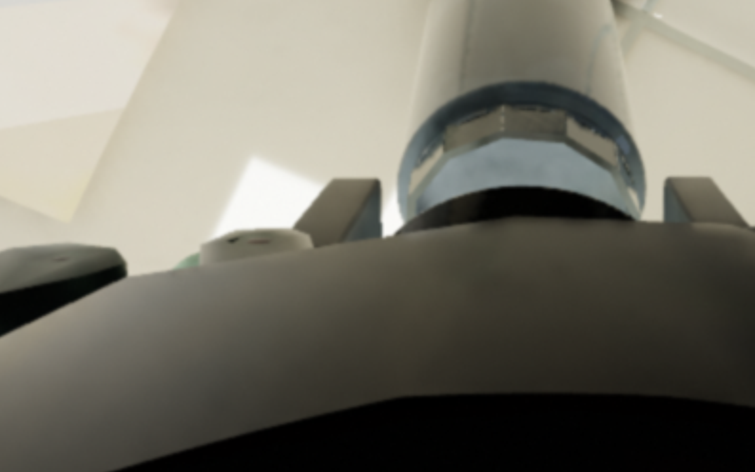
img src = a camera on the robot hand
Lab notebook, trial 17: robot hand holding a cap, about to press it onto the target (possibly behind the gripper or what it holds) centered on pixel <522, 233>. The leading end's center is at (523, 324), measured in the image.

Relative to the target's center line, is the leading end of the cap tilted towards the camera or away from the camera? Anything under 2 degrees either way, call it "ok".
ok
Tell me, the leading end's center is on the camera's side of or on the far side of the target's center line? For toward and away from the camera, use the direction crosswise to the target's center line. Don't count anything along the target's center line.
Camera's side
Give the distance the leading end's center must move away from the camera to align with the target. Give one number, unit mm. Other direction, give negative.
7.1
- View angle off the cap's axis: 40 degrees
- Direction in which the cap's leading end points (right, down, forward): [-0.04, -0.48, 0.88]
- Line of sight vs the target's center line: 35 degrees
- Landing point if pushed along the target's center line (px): (522, 196)
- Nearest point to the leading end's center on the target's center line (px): (523, 365)
